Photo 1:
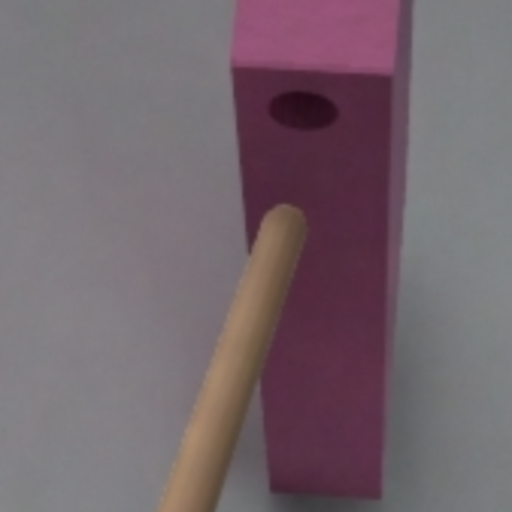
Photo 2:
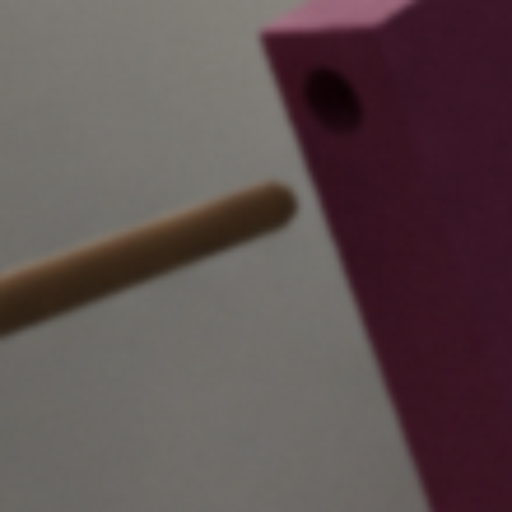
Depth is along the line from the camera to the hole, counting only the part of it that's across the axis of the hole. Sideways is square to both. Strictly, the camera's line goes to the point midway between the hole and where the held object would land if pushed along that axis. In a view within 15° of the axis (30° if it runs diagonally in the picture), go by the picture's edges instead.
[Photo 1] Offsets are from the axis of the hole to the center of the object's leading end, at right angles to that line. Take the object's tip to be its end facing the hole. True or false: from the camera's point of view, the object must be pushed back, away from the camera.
False
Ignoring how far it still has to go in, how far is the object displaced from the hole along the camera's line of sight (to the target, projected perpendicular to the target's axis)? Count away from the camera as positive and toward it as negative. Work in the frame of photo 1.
+5 mm
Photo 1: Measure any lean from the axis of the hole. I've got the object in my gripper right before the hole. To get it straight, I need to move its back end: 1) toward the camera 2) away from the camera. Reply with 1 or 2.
2
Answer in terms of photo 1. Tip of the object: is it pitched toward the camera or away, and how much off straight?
Away, 8°
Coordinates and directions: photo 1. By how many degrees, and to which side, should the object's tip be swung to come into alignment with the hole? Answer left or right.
11 degrees, left
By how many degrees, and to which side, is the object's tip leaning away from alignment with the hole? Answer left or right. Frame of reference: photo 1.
11 degrees, right
